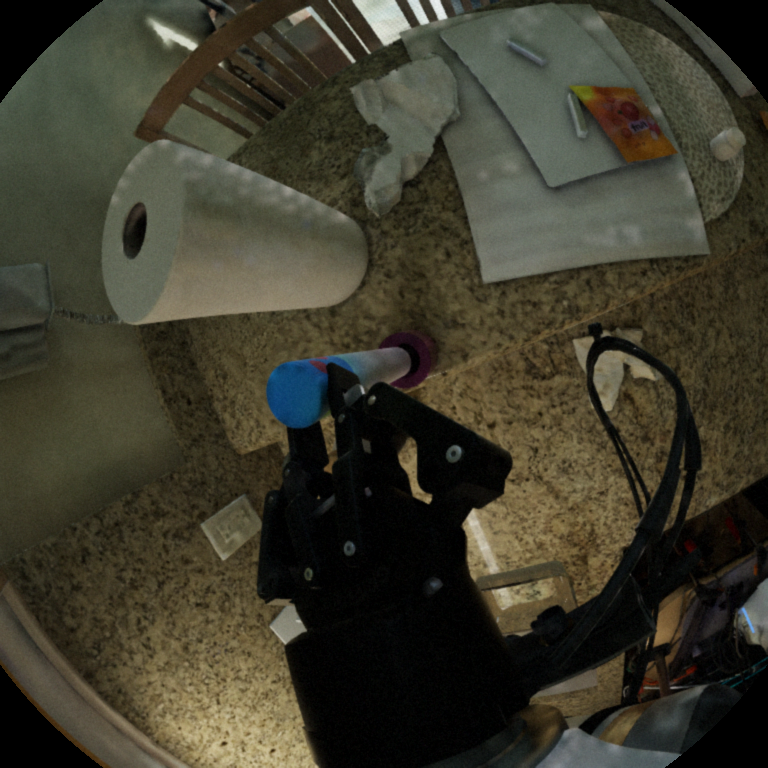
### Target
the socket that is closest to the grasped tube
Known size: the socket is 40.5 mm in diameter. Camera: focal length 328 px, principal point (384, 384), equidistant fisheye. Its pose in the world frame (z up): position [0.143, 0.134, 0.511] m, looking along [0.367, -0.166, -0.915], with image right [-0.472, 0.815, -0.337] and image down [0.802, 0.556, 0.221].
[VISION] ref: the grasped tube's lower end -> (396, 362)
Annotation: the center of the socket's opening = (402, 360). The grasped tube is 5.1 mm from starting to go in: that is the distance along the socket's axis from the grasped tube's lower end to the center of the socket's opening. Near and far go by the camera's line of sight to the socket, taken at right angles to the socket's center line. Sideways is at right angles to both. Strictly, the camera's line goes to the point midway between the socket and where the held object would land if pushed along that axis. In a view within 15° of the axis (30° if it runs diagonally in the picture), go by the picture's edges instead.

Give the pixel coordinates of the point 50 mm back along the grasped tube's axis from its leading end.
(383, 367)

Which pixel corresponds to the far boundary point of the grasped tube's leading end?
(383, 369)

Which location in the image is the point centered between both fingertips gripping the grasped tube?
(320, 393)

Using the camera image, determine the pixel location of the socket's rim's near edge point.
(418, 352)

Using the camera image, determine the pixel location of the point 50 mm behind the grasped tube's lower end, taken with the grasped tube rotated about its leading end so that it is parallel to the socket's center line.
(381, 370)

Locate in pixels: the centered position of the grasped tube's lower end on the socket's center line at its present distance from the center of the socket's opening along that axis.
(401, 361)

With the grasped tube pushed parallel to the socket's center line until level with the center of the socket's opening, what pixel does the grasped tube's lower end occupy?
(397, 361)

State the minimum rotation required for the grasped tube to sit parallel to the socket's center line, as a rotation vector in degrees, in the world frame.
[1, 5, 0]

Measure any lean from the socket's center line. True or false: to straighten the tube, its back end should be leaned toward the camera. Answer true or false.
false

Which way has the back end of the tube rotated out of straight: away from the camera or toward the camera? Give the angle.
Toward the camera, 5°

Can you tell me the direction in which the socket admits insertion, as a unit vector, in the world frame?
[0.00, 0.00, -1.00]

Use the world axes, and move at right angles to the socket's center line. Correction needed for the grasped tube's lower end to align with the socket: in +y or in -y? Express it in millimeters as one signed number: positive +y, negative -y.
4.5

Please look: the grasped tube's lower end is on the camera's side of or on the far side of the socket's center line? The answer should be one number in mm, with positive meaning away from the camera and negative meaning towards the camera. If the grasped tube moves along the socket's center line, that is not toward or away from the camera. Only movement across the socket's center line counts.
5.8

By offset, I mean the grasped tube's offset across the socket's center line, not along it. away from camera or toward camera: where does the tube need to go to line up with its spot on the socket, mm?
toward camera, 5.8 mm
